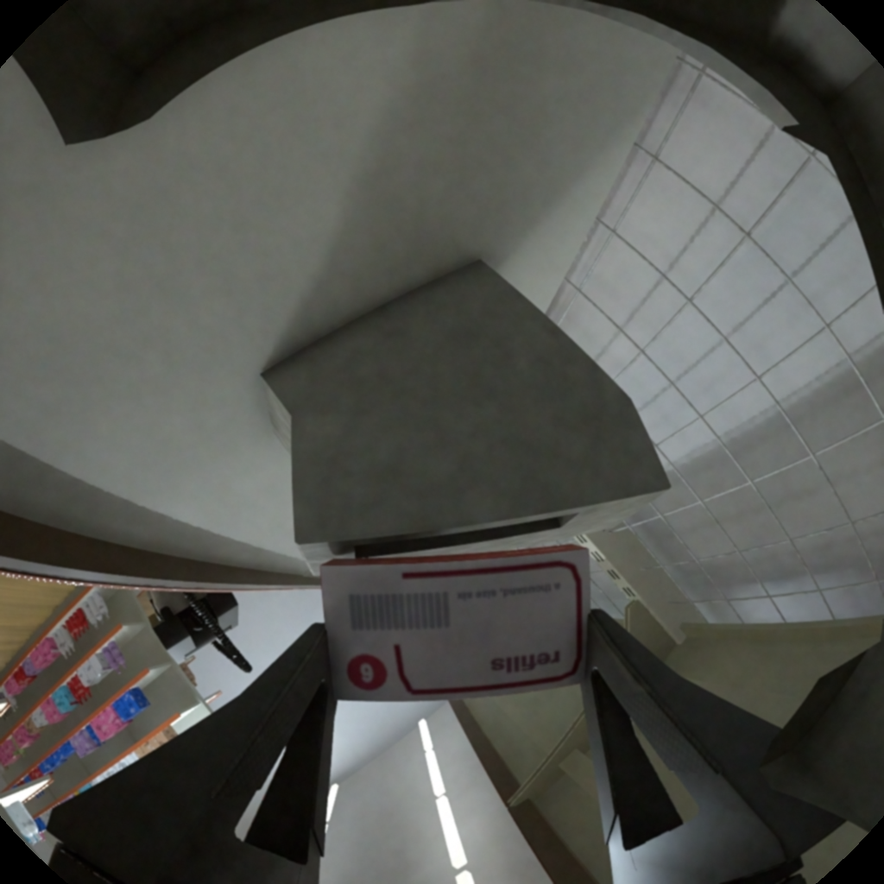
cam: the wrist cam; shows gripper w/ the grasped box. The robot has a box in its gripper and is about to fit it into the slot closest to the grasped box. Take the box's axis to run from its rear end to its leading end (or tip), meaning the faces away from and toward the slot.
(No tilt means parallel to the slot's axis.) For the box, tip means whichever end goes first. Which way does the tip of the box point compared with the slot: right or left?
Right

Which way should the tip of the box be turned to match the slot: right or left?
Left

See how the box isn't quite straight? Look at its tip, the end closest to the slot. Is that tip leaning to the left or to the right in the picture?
Right

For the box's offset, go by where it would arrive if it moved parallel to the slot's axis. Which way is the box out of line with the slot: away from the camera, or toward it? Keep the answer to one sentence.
It is out of line toward the camera.

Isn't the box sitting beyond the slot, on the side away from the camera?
No

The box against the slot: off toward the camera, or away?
toward the camera

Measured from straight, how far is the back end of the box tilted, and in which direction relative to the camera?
19°, away from the camera

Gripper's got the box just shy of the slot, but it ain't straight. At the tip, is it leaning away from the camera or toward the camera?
Toward

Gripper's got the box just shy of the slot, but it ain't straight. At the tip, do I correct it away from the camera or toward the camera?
Away

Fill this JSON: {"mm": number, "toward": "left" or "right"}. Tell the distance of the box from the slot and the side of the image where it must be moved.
{"mm": 5.5, "toward": "right"}

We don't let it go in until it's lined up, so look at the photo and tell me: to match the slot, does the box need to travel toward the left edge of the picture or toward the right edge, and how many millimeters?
Toward the right edge, 5.5 mm
